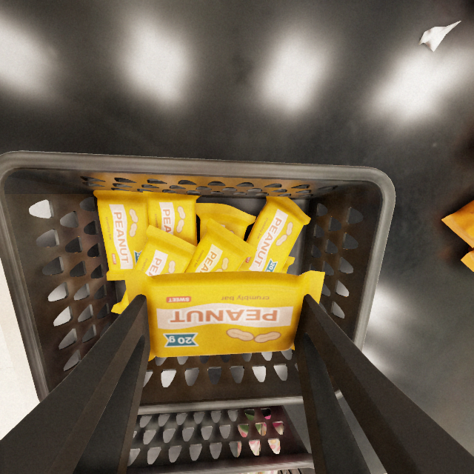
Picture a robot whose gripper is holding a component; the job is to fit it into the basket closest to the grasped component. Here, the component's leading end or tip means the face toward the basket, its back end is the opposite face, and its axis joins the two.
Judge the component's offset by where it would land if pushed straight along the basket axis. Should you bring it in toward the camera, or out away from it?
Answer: Out away from it
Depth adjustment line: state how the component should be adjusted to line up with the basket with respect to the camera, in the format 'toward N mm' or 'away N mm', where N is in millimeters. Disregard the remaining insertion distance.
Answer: away 17.8 mm
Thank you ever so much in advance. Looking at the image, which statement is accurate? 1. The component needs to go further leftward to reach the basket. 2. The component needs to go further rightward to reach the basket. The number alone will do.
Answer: 1
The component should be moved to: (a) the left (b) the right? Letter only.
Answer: a
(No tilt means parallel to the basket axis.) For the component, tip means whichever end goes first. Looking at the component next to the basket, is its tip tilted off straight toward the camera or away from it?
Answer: Its tip is tilted off toward the camera.
